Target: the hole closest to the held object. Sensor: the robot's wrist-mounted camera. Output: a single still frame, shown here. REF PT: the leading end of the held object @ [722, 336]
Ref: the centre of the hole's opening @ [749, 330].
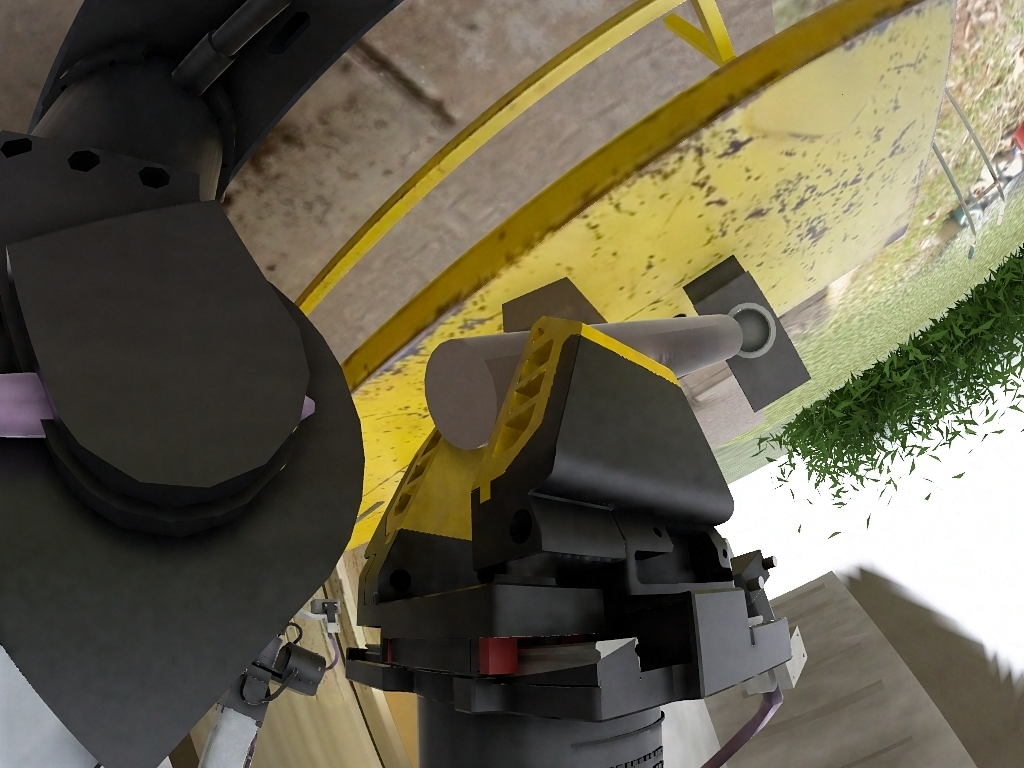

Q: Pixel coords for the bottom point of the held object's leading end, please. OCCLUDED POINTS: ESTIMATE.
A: [721, 359]
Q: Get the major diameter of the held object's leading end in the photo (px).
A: 45
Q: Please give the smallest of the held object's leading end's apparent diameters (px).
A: 41
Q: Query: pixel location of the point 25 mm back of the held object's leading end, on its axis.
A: [710, 339]
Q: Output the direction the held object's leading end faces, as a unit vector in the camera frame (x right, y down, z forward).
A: [0.69, -0.15, 0.71]
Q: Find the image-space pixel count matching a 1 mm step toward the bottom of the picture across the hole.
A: 1.5
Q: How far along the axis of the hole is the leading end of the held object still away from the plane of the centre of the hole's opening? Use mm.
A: Hard to tell from nearly end-on: roughly 0 to 18 mm. A side view would help.
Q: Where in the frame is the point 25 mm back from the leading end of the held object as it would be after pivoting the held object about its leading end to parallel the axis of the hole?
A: [721, 337]
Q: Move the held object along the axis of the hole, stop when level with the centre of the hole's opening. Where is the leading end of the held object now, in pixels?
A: [722, 336]
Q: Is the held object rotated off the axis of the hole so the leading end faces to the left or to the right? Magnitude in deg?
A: 17 degrees right
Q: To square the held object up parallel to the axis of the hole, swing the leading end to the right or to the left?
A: Left
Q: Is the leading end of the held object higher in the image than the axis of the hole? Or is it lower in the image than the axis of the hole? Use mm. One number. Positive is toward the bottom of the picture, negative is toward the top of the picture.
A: 5.0
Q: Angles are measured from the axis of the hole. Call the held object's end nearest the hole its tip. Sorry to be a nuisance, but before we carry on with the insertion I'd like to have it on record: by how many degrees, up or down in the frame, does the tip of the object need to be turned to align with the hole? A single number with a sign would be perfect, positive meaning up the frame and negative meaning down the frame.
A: -4°
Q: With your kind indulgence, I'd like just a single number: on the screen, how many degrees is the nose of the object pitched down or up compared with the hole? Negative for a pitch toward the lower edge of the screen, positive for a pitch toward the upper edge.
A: +4°
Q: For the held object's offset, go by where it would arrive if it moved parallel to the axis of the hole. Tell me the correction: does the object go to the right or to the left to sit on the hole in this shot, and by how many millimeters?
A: To the right, 19.2 millimeters
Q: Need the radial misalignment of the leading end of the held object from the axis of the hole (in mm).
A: 19.8
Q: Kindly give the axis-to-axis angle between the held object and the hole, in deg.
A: 17
